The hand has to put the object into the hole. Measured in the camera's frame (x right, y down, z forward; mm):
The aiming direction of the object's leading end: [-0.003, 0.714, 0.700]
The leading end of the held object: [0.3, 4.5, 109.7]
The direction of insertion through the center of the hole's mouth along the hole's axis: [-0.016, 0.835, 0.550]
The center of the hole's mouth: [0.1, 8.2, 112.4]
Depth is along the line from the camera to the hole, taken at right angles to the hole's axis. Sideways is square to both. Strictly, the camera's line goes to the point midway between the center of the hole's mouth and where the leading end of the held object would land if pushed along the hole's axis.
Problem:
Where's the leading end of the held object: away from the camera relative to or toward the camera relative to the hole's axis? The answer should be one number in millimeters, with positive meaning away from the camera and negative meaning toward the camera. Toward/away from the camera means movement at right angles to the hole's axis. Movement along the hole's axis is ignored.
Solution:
0
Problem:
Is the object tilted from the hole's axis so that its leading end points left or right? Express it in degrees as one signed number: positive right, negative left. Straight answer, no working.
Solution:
1
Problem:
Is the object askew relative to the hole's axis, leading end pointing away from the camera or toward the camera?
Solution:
Away
